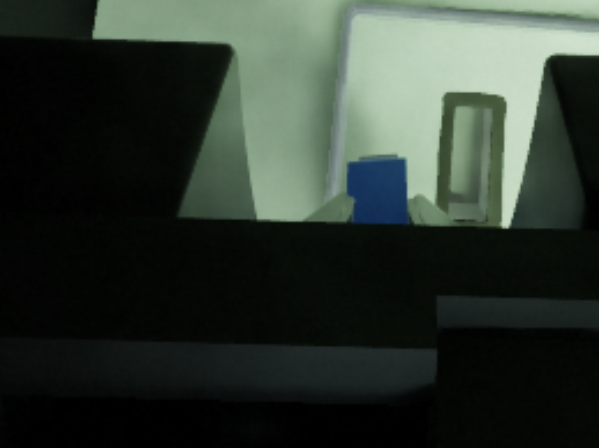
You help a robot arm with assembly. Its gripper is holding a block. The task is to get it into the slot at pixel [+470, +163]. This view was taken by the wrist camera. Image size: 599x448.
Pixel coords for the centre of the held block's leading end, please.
(381, 214)
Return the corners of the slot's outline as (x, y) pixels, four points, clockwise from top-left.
(454, 105), (493, 108), (487, 223), (447, 220)
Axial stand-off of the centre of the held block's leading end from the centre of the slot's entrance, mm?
14 mm
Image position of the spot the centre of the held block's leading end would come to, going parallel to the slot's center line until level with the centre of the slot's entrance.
(378, 189)
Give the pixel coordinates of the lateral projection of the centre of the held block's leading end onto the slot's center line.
(481, 186)
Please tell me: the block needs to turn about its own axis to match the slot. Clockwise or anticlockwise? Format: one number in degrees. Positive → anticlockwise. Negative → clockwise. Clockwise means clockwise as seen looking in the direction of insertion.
-8.7
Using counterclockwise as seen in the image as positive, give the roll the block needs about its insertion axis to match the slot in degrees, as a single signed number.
-8.7
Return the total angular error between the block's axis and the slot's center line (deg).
3.5
